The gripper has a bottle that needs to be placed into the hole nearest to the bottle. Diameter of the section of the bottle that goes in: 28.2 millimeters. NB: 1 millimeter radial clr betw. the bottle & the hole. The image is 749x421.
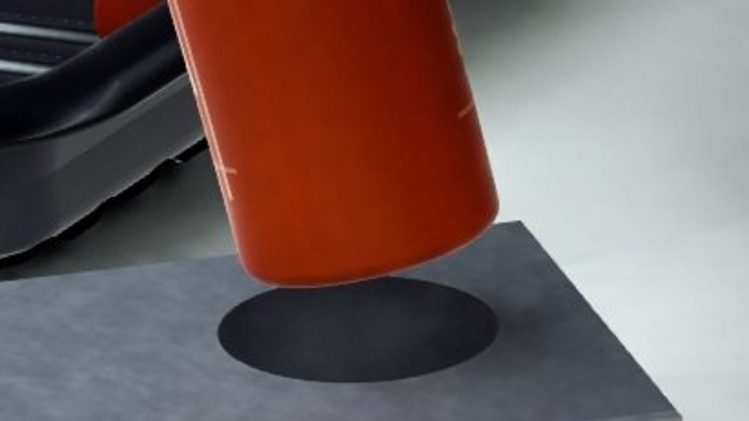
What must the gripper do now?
Tilt the bottle's rear end 12.7° to the right and 5.4° toward the viewer, pivoting on its lower end. Shift the bottle 2.2 mm to the left and 0.8 mm away from the viewer. Then slide it straight in.
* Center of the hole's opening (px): (357, 327)
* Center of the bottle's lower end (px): (376, 249)
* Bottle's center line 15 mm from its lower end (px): (341, 116)
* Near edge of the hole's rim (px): (359, 383)
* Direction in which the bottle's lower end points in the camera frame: [0.27, 0.92, 0.28]
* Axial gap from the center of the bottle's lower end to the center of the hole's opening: 9.2 mm
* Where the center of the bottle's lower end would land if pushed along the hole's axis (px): (378, 329)
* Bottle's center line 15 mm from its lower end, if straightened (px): (372, 116)
